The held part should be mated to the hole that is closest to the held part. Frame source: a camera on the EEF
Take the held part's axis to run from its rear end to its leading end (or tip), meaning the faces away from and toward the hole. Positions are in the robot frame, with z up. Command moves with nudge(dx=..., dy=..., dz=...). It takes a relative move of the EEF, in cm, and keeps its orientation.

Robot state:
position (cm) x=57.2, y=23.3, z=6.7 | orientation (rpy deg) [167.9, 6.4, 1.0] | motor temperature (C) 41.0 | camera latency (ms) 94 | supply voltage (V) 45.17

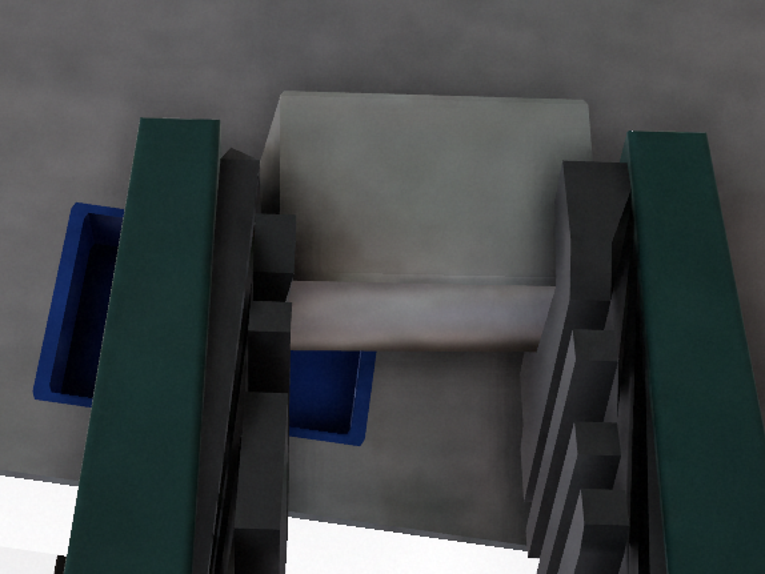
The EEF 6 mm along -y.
nudge(dx=0.0, dy=-0.6, dz=0.0)
